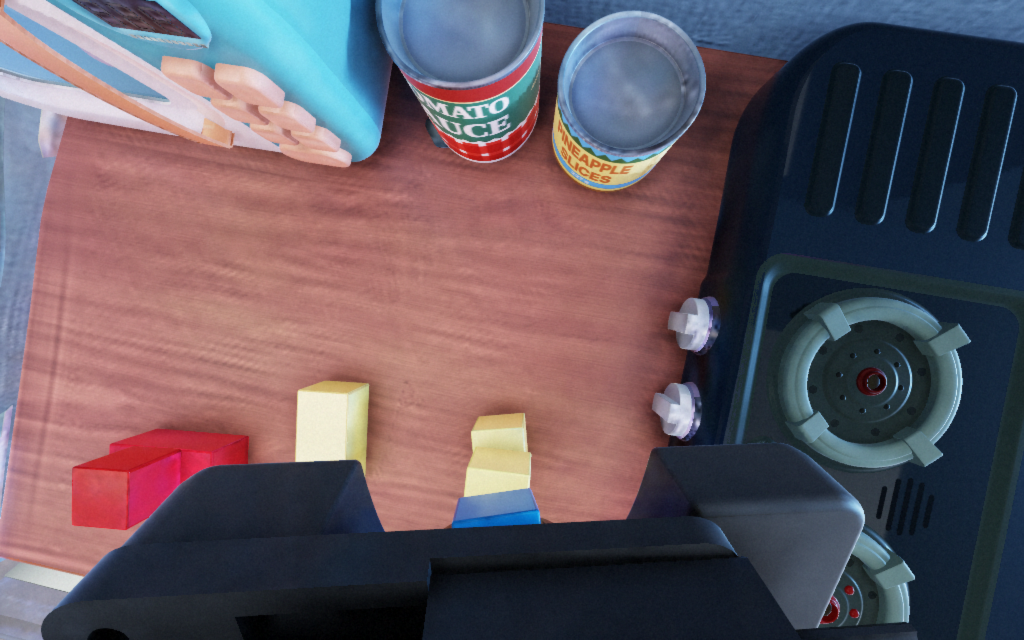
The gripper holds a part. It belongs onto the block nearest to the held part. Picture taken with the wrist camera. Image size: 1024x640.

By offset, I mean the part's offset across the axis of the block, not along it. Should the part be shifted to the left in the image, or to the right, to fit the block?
It should be shifted to the left.

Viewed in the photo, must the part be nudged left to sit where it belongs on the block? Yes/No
Yes

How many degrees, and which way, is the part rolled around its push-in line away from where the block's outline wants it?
11.9° counterclockwise.

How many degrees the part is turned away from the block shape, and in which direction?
11.9° counterclockwise

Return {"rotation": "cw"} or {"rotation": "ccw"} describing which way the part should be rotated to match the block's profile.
{"rotation": "cw"}

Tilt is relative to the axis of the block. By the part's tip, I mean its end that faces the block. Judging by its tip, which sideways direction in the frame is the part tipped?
Left

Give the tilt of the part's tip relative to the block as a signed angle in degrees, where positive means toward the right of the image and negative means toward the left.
-4.3°

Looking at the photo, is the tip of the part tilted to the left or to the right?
To the left.

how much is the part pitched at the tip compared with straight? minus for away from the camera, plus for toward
-12.3°

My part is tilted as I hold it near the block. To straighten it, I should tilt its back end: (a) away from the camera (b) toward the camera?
a

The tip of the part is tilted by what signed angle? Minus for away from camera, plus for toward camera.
-12.3°

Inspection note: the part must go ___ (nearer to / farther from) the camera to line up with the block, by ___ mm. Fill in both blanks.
Farther from, 3.7 mm

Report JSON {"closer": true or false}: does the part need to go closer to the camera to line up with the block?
{"closer": false}

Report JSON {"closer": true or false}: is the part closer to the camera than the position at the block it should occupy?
{"closer": true}
